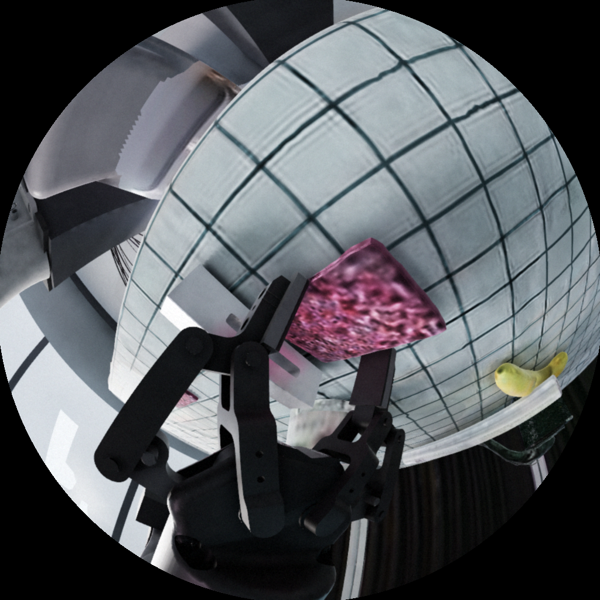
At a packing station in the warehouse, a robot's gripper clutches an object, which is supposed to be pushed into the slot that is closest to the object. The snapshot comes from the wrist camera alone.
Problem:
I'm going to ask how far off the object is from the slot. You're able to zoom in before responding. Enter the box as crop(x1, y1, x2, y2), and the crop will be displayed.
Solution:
crop(150, 170, 510, 530)
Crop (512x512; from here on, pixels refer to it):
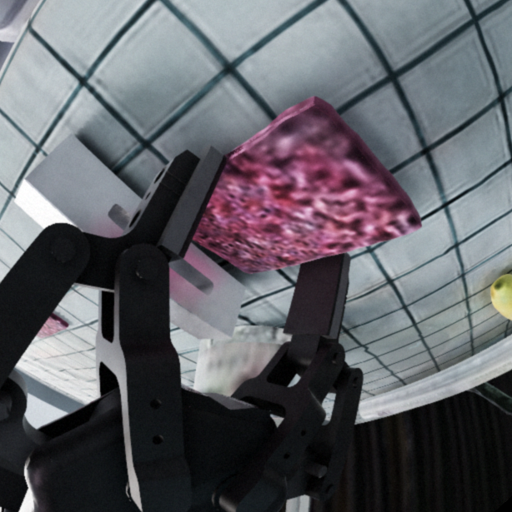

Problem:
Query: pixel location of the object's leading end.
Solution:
[204, 244]

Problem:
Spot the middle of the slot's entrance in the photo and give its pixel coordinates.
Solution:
[165, 253]

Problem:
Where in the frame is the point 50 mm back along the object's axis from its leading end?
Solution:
[278, 216]

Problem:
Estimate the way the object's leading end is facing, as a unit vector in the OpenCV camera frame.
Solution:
[-0.55, 0.35, 0.76]

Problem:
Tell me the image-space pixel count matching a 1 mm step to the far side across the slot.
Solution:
1.7

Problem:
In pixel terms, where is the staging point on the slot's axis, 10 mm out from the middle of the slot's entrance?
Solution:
[178, 249]

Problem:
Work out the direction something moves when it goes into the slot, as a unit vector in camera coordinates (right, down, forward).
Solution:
[-0.69, 0.37, 0.62]

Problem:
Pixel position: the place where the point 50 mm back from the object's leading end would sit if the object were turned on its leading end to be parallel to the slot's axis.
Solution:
[291, 212]

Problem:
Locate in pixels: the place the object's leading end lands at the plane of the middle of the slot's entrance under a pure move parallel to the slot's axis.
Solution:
[198, 246]

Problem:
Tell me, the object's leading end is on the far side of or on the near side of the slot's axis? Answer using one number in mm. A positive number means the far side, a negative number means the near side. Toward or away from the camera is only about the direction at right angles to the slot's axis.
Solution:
21.4

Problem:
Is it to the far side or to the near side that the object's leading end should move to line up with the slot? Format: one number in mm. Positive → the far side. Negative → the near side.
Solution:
-21.4

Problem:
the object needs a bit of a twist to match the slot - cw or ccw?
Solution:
cw

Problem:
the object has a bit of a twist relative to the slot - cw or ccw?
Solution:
ccw

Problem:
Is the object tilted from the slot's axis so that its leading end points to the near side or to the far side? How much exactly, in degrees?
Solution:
Far side, 11°

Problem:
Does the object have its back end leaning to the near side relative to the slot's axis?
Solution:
Yes
